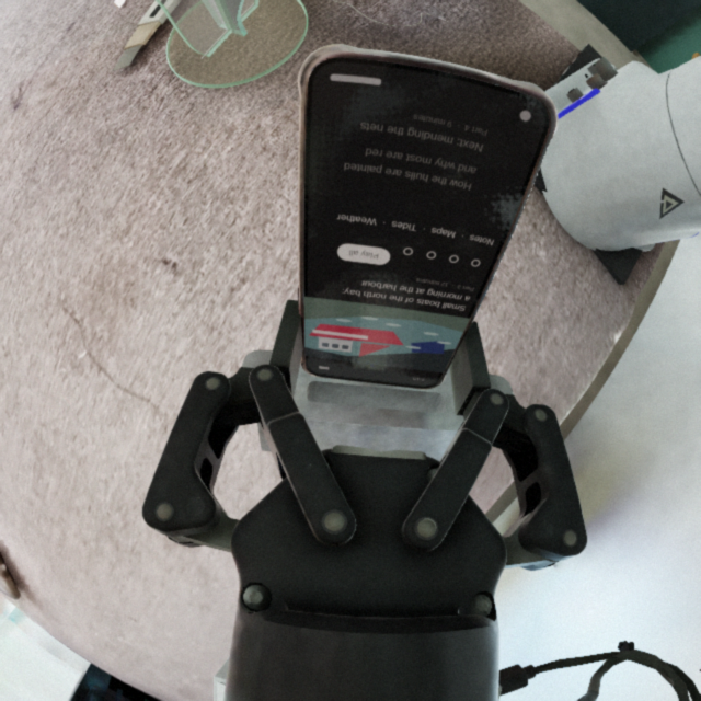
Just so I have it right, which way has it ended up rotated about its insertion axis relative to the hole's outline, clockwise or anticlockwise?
Clockwise
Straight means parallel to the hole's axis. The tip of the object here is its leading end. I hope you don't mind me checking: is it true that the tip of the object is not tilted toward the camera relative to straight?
Yes
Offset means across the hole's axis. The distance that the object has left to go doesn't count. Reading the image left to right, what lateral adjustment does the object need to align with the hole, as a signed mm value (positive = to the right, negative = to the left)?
+6 mm
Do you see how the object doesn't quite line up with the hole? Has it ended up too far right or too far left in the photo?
It's ended up too far left.
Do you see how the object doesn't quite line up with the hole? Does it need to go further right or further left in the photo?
It needs to go further right.
